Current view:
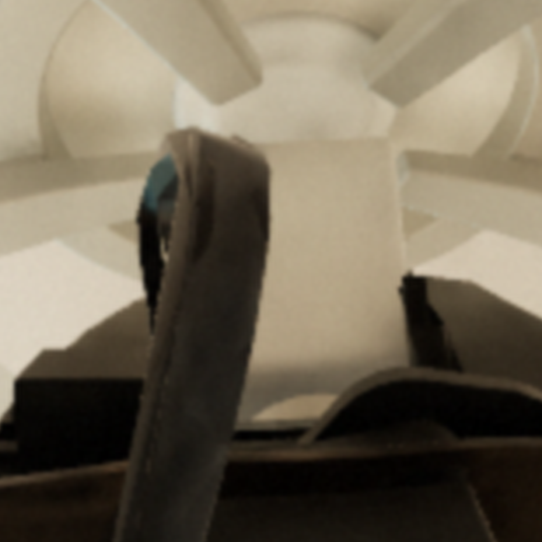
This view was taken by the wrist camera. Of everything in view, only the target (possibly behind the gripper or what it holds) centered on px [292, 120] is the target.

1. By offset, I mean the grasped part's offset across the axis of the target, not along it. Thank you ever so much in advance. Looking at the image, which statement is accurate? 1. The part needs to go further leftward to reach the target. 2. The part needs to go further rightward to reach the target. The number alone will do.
2
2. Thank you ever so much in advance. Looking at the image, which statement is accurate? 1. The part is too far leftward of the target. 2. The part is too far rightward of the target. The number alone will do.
1
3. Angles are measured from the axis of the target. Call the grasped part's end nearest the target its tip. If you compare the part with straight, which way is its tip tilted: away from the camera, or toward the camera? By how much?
Away from the camera, 21.7 degrees
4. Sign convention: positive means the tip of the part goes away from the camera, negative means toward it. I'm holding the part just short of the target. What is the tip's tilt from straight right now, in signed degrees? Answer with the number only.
21.7
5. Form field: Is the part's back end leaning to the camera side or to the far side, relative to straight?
The back end leans 21.7° to the camera side.
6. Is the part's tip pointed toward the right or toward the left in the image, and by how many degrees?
Toward the right, 1.9°
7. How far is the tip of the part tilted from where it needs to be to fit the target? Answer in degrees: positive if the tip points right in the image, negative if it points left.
+1.9°
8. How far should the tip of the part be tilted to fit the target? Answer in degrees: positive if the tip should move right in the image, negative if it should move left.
-1.9°
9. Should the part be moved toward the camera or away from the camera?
toward the camera
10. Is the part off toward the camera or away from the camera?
away from the camera
